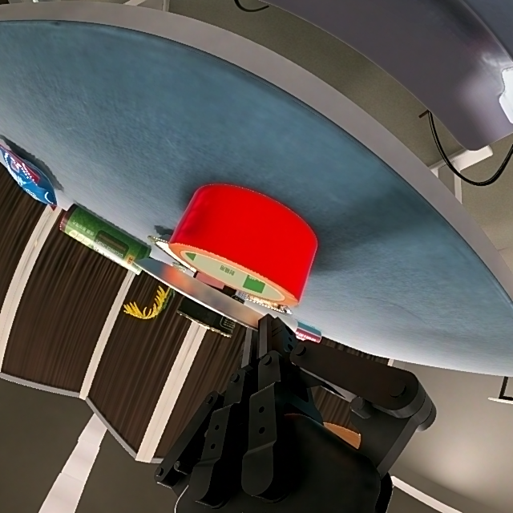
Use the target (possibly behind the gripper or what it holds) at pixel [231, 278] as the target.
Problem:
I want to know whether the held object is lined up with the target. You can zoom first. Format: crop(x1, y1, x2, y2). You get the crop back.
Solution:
crop(90, 120, 370, 400)
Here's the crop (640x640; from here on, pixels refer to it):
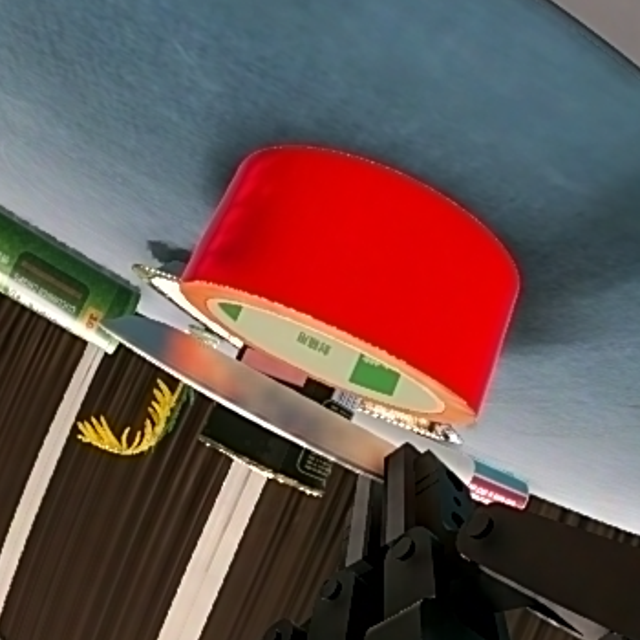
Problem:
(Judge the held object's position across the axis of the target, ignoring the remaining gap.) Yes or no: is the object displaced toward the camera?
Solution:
No
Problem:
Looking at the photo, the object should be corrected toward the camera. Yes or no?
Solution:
Yes
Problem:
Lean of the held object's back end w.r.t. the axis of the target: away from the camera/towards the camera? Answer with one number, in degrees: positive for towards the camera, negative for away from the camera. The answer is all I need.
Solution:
-3
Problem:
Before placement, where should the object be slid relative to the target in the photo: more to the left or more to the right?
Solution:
It should be slid more to the right.
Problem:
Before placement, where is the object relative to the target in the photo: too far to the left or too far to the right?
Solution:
It's too far to the left.
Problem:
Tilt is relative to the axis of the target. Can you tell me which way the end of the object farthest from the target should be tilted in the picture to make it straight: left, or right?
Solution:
Right
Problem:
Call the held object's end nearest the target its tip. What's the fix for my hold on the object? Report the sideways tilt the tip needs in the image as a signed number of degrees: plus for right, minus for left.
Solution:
-4°
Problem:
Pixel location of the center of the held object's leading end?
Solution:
[291, 393]
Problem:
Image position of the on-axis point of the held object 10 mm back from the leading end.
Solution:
[278, 418]
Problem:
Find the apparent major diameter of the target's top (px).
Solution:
325 px
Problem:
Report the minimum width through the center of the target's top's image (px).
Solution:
55 px
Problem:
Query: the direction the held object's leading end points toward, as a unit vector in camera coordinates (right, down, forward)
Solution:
[0.45, -0.86, 0.22]
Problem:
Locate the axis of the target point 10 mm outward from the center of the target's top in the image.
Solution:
[309, 390]
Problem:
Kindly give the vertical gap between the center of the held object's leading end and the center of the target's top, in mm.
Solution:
10.9 mm
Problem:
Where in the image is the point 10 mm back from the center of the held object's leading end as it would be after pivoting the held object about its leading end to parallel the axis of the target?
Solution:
[280, 419]
